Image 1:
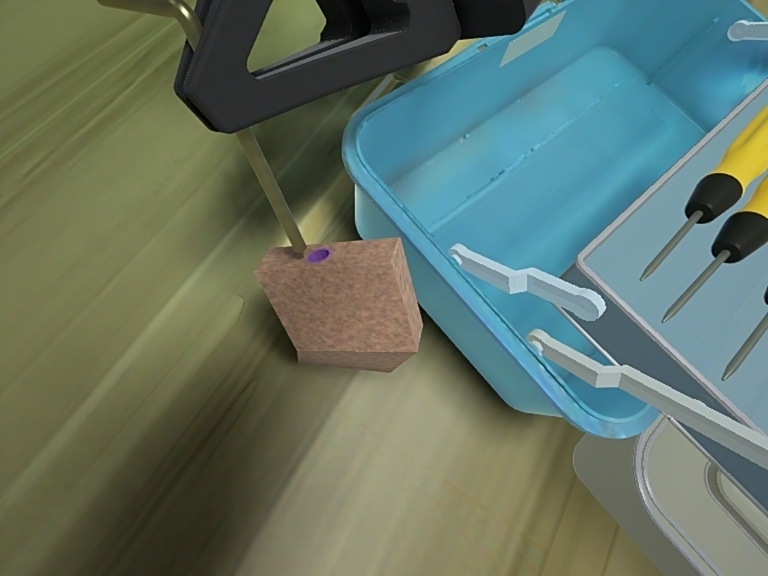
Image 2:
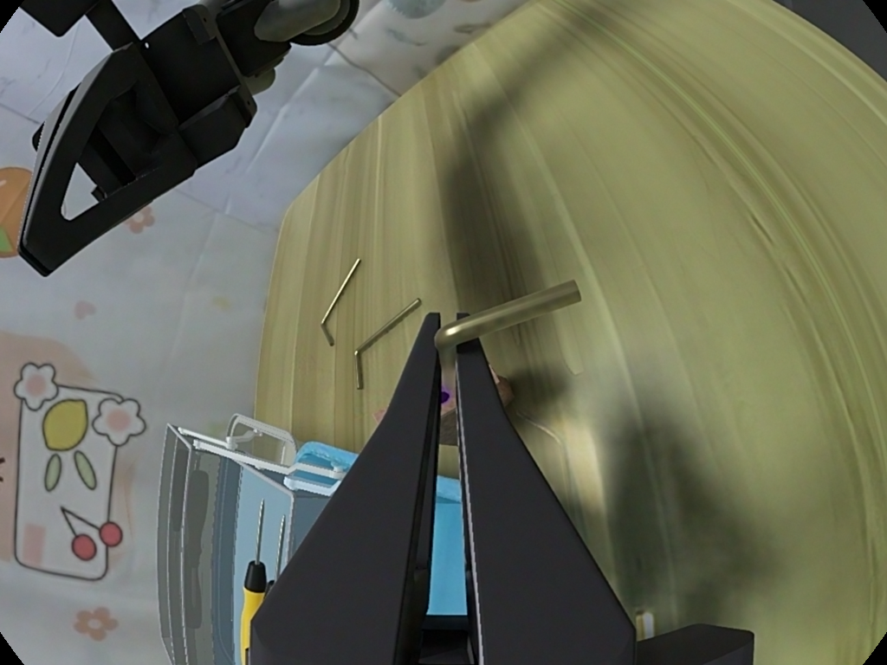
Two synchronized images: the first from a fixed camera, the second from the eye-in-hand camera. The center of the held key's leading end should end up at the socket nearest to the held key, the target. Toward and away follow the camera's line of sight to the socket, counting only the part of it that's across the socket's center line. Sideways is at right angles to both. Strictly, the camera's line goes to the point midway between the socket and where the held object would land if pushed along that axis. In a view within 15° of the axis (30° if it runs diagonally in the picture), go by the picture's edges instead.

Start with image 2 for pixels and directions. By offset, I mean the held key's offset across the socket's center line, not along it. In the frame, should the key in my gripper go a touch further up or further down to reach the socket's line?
down
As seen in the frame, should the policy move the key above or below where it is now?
Below
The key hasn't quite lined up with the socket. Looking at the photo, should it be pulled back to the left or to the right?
It should be pulled back to the left.
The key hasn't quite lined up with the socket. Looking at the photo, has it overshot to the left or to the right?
It has overshot to the right.
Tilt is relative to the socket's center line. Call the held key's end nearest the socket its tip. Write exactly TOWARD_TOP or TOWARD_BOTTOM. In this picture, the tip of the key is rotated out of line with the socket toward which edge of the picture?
TOWARD_BOTTOM
